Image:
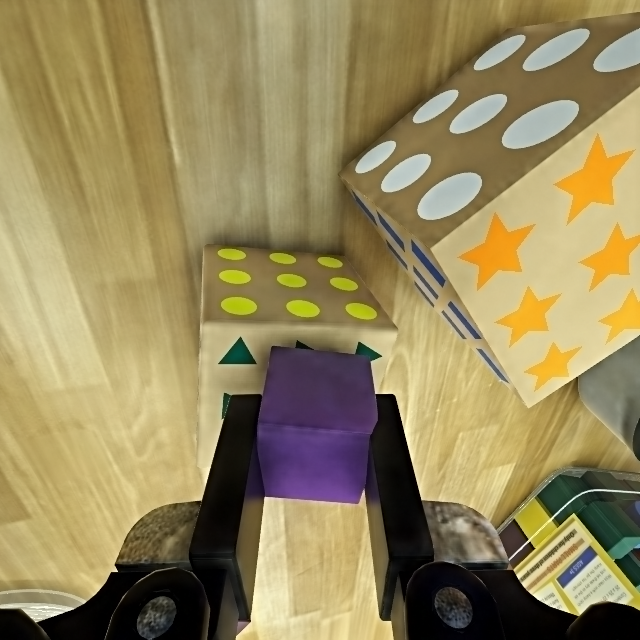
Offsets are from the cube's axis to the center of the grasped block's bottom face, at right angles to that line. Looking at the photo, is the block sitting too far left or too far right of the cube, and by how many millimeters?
Too far right, 7 mm

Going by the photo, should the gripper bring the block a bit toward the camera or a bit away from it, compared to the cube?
A bit away from the camera, 9 mm.

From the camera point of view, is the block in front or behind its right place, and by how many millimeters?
In front, 9 mm

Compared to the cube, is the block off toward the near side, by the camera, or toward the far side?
Toward the near side, 9 mm.

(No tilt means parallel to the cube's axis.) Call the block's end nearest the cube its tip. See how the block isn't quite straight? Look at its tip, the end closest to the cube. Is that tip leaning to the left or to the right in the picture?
Right

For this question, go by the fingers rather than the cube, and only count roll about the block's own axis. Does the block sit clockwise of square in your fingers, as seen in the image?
Yes

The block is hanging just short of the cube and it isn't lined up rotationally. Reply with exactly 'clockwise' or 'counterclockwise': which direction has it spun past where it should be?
counterclockwise
